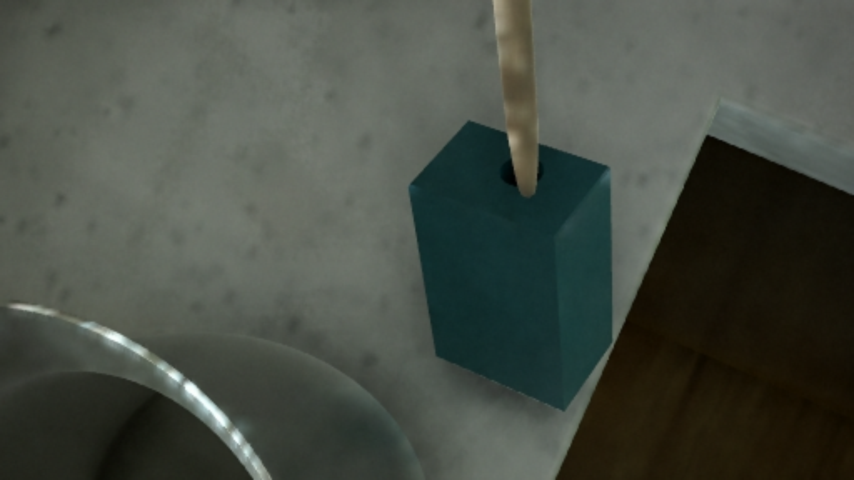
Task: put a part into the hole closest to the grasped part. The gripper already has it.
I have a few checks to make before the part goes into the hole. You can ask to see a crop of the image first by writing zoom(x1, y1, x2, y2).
zoom(420, 70, 630, 280)
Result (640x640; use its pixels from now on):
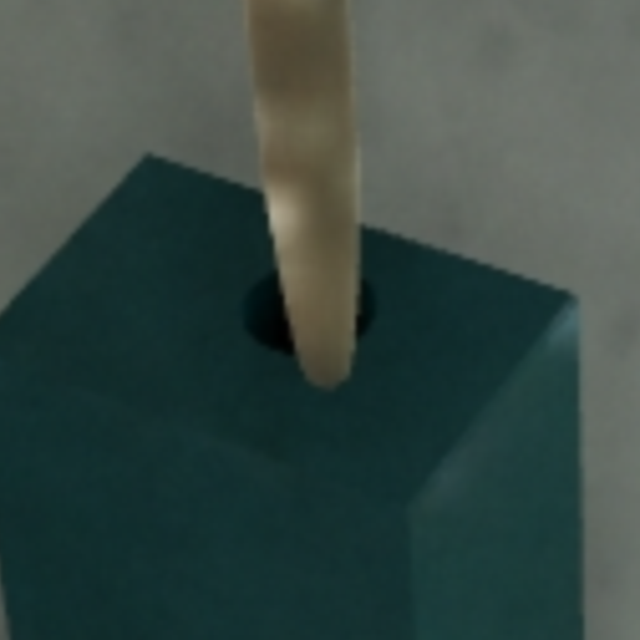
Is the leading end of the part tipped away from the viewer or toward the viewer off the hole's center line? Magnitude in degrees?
1° toward
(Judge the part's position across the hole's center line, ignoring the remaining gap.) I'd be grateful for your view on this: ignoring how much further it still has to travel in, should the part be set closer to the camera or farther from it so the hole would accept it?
farther
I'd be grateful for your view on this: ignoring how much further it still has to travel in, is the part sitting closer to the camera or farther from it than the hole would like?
closer
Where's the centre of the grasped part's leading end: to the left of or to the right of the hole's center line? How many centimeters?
0.08 cm right
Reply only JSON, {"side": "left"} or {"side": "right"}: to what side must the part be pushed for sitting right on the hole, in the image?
{"side": "left"}
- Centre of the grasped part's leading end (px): [327, 379]
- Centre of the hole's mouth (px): [308, 308]
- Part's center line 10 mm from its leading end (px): [316, 243]
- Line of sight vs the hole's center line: 48°
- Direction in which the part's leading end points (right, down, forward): [0.12, 0.72, 0.69]
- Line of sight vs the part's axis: 48°
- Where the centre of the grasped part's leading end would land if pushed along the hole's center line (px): [329, 407]
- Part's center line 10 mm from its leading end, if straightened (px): [317, 244]
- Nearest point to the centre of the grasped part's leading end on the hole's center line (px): [306, 281]
